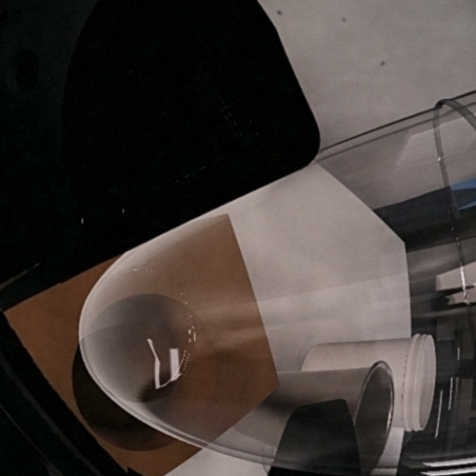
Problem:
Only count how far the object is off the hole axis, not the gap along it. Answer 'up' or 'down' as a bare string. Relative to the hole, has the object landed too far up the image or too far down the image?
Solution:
up
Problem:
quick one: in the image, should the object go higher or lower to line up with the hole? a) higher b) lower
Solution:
b
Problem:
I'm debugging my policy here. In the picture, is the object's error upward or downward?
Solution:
Upward
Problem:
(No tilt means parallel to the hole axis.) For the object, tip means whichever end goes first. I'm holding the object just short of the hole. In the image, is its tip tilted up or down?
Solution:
Down
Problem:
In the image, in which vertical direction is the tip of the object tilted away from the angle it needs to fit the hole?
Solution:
Down
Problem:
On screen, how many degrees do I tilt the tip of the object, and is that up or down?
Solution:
5.9°, up
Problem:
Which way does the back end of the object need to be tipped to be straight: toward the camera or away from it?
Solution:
The back end needs to be tipped toward the camera.
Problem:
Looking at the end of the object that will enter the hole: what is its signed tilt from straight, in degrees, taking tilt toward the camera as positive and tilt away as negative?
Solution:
8.3°
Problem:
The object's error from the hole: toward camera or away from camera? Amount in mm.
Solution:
Toward camera, 13.9 mm.
